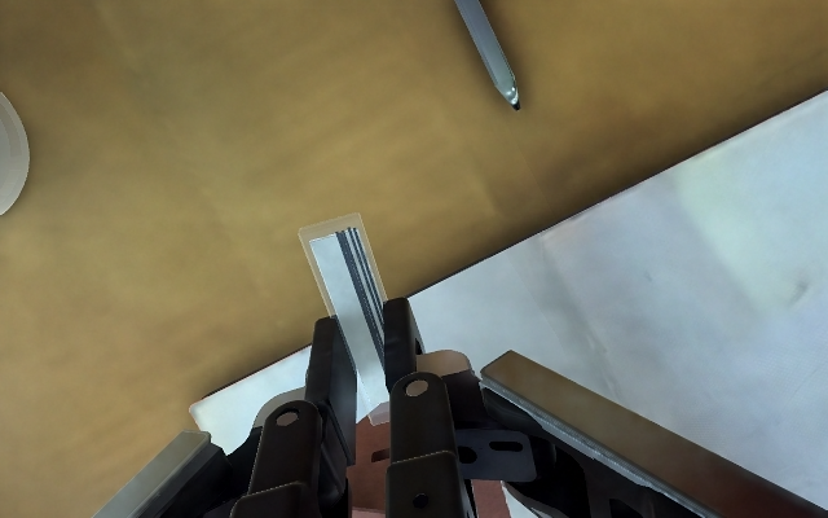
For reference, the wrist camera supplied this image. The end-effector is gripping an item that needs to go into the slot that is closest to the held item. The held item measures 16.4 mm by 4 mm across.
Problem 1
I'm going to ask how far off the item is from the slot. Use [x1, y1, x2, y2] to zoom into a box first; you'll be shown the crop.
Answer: [250, 200, 550, 500]
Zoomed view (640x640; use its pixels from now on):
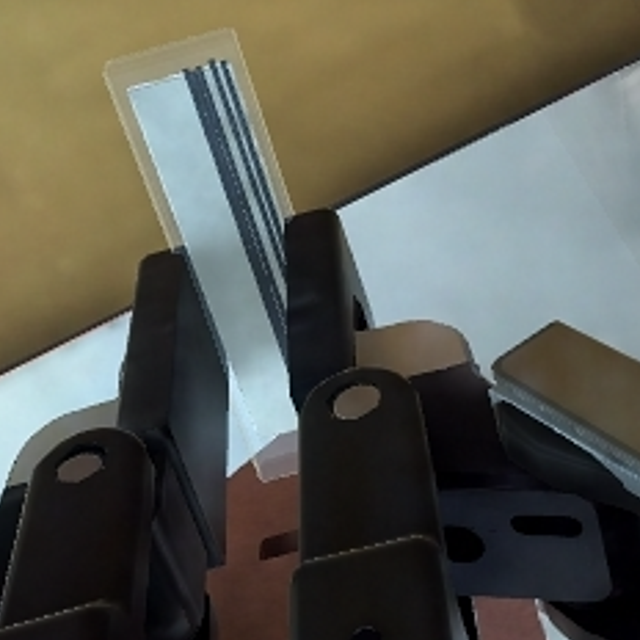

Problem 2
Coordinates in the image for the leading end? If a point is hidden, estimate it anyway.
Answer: (314,460)

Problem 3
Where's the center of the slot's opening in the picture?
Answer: (322,532)

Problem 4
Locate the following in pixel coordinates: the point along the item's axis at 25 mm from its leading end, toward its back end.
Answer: (266,324)

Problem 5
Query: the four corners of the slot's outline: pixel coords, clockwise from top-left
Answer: (261,539), (385,504), (386,526), (258,562)

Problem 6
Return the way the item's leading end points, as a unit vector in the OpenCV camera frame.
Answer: [0.25, 0.87, 0.43]

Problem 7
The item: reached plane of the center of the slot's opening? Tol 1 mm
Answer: no

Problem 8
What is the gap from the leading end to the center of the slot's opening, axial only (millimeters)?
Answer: 6.8

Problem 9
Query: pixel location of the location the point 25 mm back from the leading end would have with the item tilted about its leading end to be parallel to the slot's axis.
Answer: (262,303)

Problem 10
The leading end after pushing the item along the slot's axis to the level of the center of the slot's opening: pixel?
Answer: (328,502)

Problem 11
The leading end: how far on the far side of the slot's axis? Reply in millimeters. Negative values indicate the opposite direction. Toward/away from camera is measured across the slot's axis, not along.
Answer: 8.0

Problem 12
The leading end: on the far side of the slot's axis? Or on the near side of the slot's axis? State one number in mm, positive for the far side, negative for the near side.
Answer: 8.0

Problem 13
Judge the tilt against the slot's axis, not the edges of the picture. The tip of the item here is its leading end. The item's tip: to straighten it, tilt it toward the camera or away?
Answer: Toward, by 16°.

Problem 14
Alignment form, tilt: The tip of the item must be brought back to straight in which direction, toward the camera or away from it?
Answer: The tip must be brought back 16° toward the camera.

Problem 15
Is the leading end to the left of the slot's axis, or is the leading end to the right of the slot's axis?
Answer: right

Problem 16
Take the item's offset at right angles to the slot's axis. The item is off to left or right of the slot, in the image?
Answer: Right
